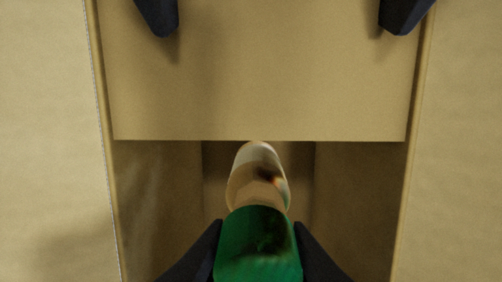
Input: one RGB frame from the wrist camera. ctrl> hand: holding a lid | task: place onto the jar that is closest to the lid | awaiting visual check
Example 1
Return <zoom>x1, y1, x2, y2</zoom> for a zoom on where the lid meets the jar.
<zoom>180, 132, 330, 282</zoom>
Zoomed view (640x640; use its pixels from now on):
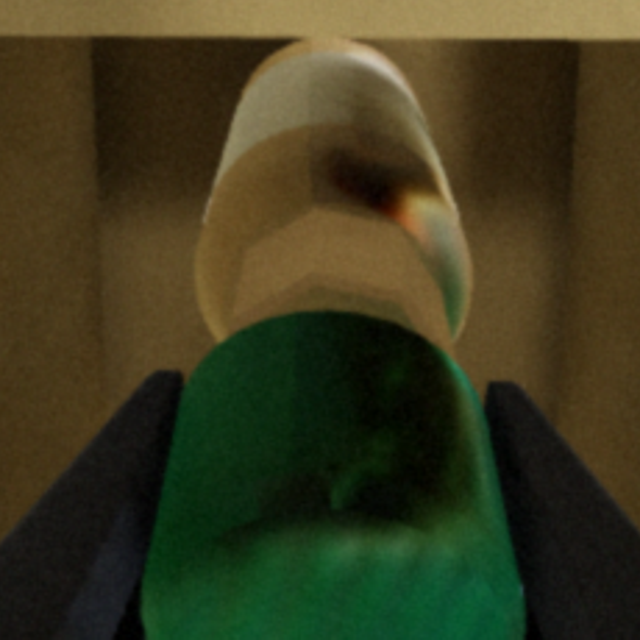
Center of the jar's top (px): (334, 387)
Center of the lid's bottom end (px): (331, 439)
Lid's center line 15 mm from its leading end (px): (328, 560)
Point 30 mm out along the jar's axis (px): (332, 593)
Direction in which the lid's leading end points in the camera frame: [0.04, -0.35, 0.94]
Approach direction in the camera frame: [0.04, -0.21, 0.98]
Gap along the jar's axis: 6.9 mm
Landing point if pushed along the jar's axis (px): (331, 401)
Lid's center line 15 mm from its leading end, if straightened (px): (329, 541)
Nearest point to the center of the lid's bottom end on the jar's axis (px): (334, 424)
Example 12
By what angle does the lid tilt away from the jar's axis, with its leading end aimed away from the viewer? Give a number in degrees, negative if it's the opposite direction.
-8
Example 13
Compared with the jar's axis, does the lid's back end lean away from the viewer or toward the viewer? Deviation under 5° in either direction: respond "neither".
Away
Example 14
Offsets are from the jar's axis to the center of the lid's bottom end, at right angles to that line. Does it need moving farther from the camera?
No.
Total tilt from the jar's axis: 8°
